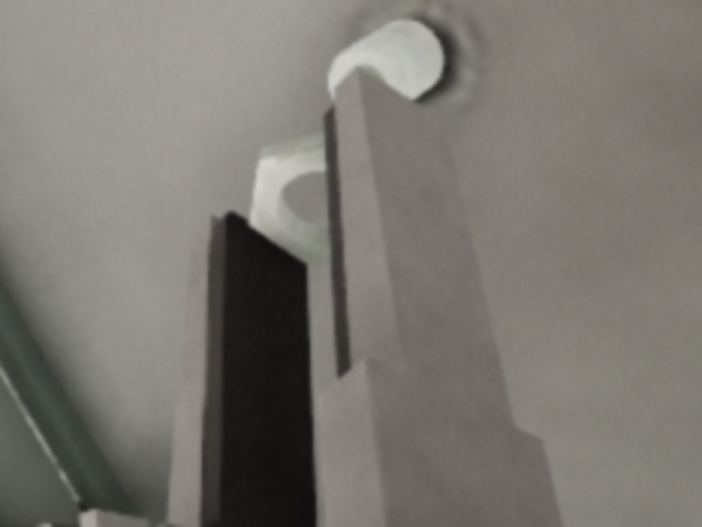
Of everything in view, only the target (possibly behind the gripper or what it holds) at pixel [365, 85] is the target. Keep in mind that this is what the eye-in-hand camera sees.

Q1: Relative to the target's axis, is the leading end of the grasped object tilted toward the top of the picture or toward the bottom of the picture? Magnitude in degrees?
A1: 18 degrees up
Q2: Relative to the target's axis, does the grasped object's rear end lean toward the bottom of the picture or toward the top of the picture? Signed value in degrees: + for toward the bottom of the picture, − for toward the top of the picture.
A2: +18
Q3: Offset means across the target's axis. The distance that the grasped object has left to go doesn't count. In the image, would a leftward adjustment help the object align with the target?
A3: Yes
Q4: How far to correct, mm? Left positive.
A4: 2.5 mm
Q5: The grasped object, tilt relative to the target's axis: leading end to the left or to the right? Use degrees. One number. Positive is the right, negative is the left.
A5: -15
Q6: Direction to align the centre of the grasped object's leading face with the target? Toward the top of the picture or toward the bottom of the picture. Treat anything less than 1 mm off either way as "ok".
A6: up
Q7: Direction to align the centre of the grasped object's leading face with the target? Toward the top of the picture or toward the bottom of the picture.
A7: up
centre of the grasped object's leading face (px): (327, 191)
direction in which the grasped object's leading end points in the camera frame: [0.07, -0.63, 0.78]
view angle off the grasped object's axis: 38 degrees
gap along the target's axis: 19.7 mm
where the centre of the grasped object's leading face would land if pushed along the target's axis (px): (383, 145)
